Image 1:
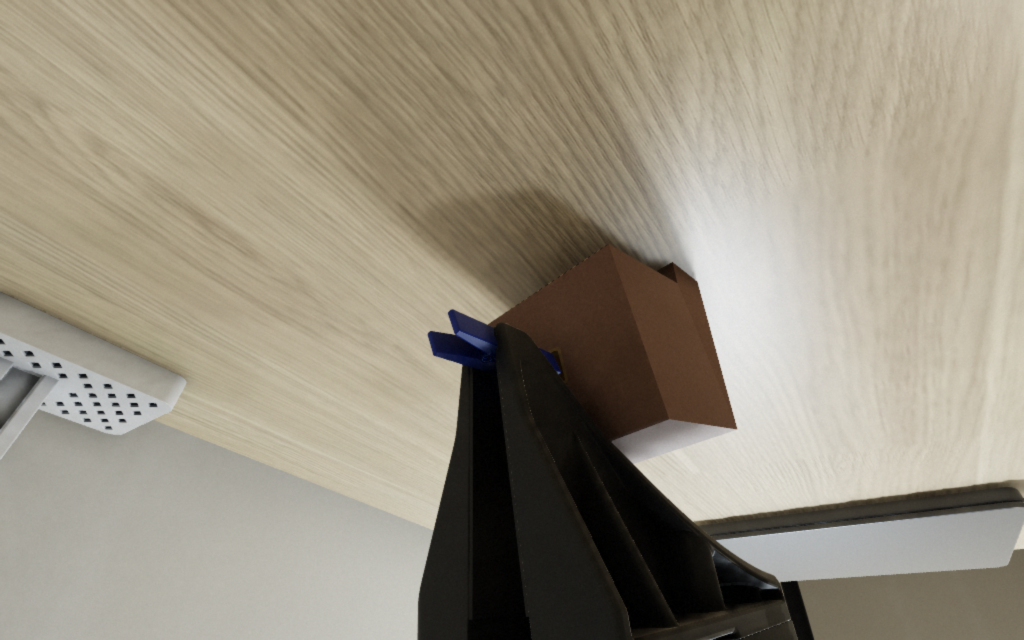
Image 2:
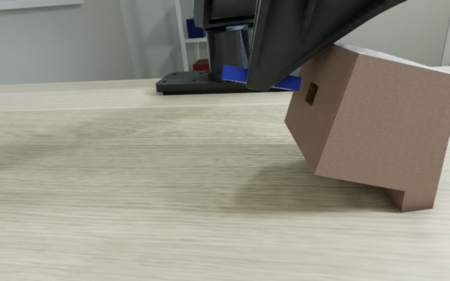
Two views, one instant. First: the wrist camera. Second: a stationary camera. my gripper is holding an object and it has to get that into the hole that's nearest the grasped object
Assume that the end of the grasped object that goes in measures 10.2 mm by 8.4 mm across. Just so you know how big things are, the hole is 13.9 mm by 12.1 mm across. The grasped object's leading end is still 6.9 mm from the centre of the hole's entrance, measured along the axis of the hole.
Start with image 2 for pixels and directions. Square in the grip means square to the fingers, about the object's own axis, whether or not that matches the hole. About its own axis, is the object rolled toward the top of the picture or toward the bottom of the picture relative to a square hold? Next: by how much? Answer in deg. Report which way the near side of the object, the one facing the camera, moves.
18° up

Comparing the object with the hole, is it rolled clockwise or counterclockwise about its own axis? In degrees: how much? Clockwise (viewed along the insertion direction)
15° counterclockwise

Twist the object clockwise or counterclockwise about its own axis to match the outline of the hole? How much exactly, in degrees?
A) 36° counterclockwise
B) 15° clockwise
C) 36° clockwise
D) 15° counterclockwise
B

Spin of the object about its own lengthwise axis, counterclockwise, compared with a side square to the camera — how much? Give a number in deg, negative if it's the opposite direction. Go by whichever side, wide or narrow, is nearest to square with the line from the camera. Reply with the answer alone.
4

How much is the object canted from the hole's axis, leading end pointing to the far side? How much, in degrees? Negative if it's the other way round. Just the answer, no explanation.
-5

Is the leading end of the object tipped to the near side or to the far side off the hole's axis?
Near side

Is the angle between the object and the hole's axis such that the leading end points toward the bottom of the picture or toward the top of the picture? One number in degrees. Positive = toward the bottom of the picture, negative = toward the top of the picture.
-3

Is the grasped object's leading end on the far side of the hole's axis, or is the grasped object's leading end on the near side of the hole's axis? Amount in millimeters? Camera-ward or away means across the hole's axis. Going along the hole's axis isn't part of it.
5.3 mm to the far side

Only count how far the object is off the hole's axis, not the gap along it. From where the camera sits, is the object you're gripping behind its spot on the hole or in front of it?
Behind
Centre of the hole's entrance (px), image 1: (546, 373)
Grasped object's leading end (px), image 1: (547, 371)
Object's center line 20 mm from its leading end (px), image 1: (506, 355)
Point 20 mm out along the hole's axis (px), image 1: (504, 364)
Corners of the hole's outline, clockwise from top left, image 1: (528, 365), (557, 349), (565, 382), (535, 397)
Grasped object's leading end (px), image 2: (298, 84)
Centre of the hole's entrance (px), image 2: (311, 93)
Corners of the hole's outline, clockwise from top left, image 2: (311, 80), (318, 86), (311, 107), (305, 100)
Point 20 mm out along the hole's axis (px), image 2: (277, 86)
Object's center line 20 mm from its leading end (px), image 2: (264, 79)
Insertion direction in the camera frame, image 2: [0.98, 0.18, 0.10]
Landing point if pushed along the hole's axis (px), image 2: (310, 86)
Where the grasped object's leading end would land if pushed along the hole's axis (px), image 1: (561, 374)

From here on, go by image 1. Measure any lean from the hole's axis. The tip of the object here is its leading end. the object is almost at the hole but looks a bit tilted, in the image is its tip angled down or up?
its tip is angled down.

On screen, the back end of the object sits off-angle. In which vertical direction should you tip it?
Down
